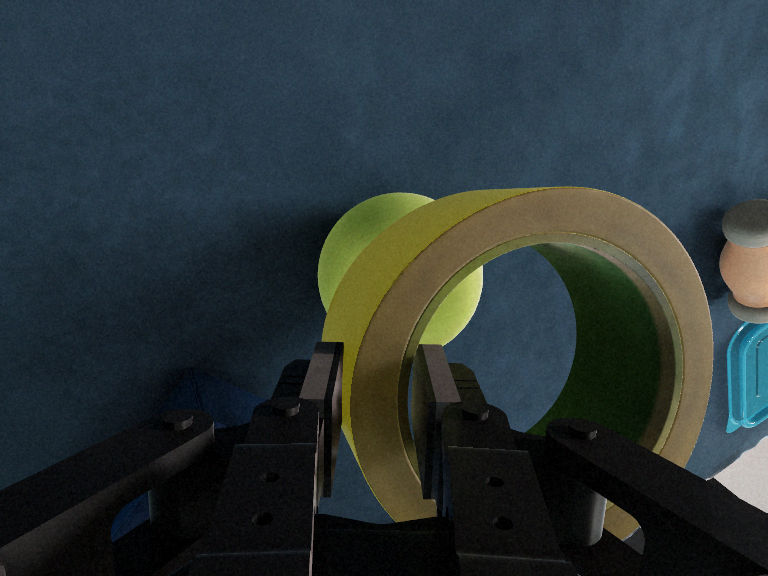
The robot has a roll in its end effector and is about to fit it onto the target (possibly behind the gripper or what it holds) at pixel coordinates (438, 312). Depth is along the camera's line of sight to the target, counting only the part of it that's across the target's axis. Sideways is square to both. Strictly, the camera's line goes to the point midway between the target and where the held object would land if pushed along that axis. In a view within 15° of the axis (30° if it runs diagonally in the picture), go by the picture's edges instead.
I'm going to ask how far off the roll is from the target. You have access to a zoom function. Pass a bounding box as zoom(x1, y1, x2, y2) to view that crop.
zoom(160, 90, 630, 560)
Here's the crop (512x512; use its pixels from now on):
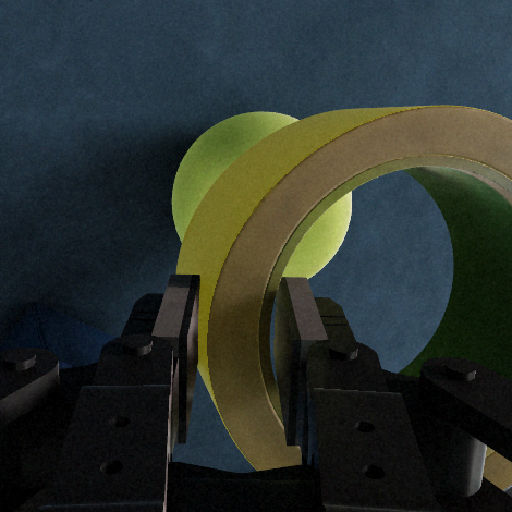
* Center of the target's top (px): (303, 242)
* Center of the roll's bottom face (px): (343, 276)
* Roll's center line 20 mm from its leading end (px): (371, 293)
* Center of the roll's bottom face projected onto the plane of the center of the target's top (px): (315, 249)

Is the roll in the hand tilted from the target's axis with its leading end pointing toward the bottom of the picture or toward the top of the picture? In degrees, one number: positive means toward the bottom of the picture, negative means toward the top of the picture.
6

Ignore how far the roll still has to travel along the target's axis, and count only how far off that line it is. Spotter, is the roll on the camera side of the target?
No

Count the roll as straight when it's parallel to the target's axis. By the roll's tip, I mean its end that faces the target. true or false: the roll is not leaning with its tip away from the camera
false
